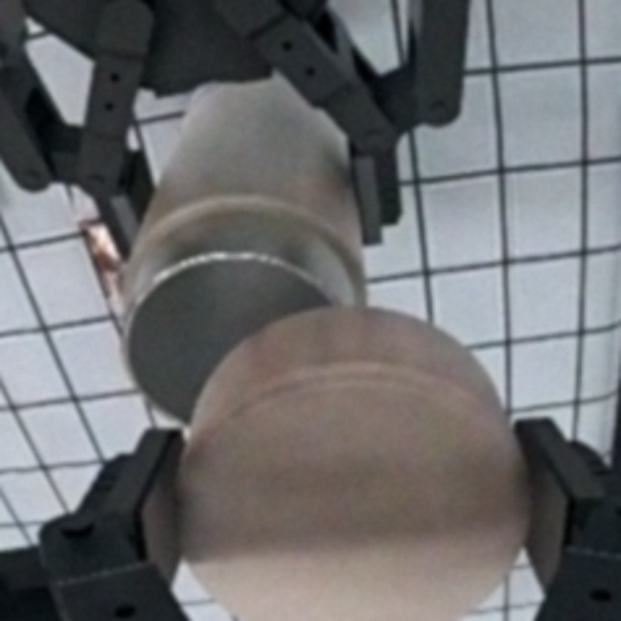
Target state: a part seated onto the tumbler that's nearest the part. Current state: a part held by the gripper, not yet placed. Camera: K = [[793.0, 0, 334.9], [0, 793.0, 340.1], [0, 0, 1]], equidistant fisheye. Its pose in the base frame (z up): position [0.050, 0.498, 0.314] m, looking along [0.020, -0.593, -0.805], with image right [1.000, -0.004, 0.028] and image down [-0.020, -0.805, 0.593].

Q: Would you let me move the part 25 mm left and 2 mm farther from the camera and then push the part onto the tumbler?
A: Not yet. Swing the part's rear end 11.4° farther from the camera, pivoting on its leading end. Then make that move, and guide it straight on.
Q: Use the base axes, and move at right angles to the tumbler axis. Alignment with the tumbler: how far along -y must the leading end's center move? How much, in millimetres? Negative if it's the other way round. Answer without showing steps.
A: 1
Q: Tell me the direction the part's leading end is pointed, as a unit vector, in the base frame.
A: [0.01, -0.20, -0.98]
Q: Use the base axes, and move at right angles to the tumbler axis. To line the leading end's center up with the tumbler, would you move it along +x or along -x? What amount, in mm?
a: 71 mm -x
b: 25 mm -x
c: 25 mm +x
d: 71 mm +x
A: b
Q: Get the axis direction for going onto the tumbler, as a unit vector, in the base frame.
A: [0.00, 0.00, -1.00]
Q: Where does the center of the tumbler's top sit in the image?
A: (238, 356)
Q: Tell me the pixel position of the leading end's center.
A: (349, 451)
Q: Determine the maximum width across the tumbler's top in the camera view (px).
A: 239
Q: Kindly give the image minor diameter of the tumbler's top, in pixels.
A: 190
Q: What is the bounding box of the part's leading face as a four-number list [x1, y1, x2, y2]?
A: [192, 304, 506, 570]
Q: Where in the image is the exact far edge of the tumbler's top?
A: (240, 444)
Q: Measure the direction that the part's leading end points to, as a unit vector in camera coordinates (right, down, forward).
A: [-0.01, -0.42, 0.91]
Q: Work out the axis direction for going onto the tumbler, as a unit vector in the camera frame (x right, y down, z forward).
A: [-0.03, -0.59, 0.80]
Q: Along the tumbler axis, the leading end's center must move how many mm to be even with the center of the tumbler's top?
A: 33 mm
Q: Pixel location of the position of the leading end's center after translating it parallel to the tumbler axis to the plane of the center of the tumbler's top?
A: (343, 351)
